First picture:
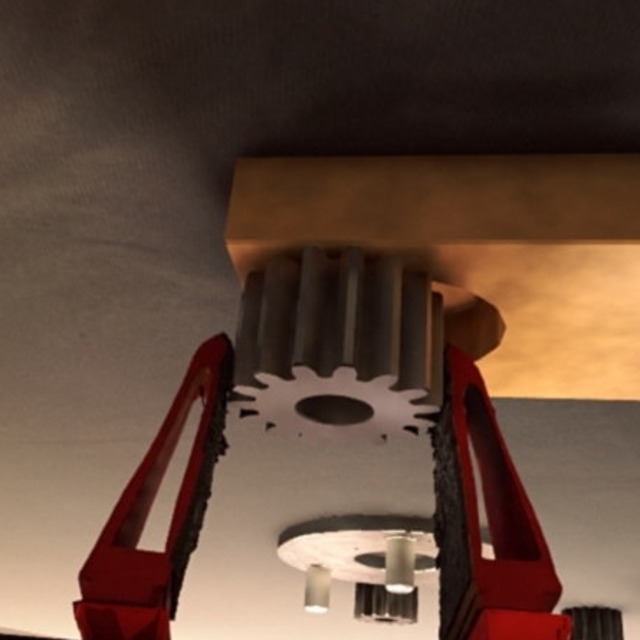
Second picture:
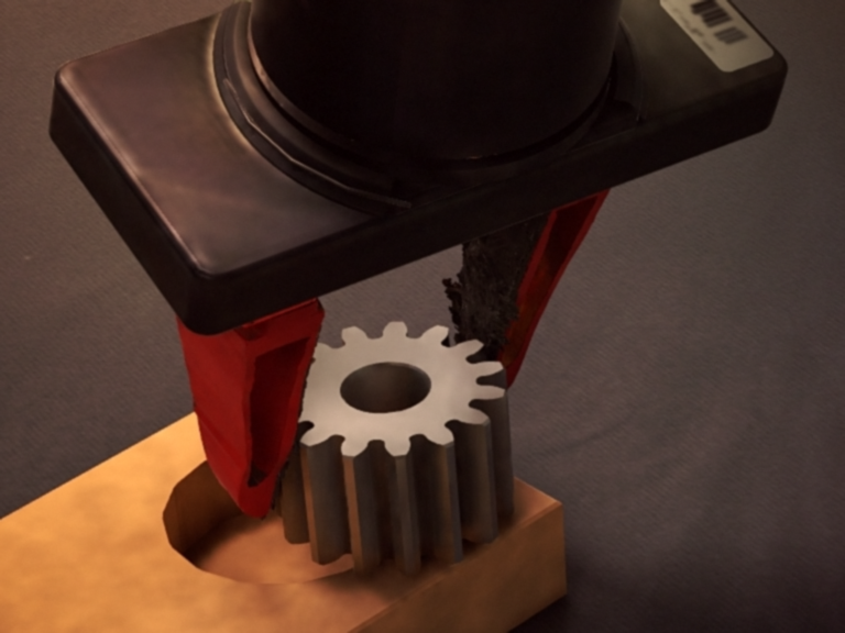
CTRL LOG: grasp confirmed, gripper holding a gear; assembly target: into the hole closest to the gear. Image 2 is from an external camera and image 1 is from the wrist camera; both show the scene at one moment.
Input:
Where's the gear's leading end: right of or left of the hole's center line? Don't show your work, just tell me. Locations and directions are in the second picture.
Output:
Right
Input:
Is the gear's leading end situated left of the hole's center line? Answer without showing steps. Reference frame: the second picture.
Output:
No
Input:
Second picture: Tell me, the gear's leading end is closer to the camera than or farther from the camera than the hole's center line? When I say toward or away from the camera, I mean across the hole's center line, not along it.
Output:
Closer
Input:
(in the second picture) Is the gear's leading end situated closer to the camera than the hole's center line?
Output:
Yes
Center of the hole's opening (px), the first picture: x=406, y=331
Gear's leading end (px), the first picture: x=342, y=299
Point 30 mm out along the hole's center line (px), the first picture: x=402, y=457
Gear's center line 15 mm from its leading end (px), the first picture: x=337, y=363
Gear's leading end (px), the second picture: x=396, y=505
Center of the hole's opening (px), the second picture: x=286, y=508
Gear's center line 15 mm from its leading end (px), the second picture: x=390, y=436
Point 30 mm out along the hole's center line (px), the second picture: x=271, y=368
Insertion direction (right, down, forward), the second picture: [0.06, 0.84, 0.54]
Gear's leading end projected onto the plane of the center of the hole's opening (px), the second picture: x=396, y=508
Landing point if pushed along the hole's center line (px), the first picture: x=342, y=297
